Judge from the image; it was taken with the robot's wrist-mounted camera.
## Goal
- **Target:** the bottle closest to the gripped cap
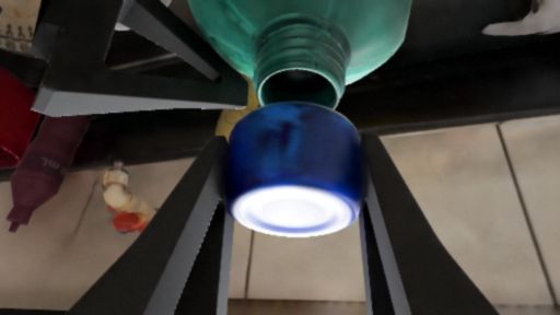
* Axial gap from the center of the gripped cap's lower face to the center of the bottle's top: 23.1 mm
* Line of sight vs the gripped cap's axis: 54 deg
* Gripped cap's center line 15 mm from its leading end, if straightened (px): [291, 195]
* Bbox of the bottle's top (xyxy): [255, 66, 340, 123]
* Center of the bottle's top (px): [297, 98]
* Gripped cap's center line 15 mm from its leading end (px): [292, 194]

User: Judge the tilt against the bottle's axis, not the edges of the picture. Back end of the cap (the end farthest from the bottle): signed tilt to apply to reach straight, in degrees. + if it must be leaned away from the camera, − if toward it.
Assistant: 2°

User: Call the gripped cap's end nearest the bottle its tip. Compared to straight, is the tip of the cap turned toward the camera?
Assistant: No
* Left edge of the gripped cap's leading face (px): [230, 141]
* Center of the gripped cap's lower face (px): [294, 144]
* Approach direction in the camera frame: [0.08, -0.85, 0.52]
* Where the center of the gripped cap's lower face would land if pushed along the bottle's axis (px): [298, 81]

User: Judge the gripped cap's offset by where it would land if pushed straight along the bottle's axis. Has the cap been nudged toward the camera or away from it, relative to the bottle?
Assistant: Toward it

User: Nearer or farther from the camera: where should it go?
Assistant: farther
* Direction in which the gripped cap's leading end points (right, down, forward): [0.05, -0.83, 0.55]
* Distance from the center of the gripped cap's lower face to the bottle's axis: 7.4 mm
